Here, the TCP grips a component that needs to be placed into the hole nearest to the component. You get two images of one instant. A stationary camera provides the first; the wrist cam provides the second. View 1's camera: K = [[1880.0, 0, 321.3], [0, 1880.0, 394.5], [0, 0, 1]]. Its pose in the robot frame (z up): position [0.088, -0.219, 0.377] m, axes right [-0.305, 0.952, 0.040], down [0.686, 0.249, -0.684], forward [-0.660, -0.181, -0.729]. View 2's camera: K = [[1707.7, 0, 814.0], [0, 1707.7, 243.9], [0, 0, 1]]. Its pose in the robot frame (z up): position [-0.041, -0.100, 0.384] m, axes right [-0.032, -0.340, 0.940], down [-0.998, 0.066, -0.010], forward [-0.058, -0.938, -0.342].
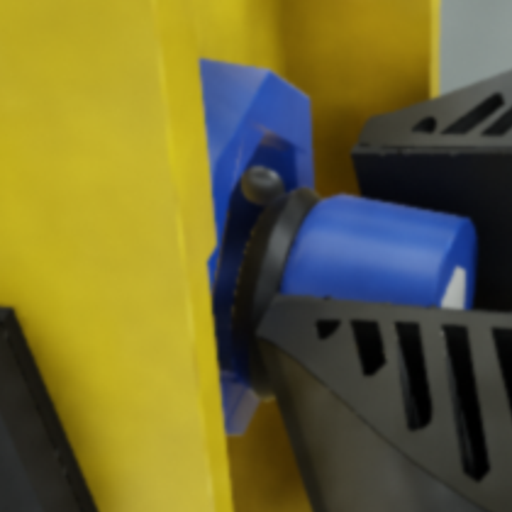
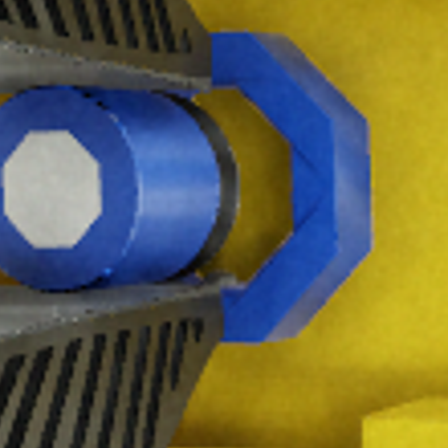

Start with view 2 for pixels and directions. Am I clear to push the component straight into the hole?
Not yet. Shift the component 3 mm to the near side. Then push it straight in.
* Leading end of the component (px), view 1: (263, 290)
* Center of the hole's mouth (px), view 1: (256, 261)
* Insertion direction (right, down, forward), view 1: [-0.95, -0.19, 0.24]
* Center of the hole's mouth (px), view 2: (197, 188)
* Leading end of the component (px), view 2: (168, 186)
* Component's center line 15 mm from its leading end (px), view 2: (80, 188)
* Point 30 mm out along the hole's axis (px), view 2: (13, 197)
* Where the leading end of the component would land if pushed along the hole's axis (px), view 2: (171, 185)
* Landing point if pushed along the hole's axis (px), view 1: (257, 289)
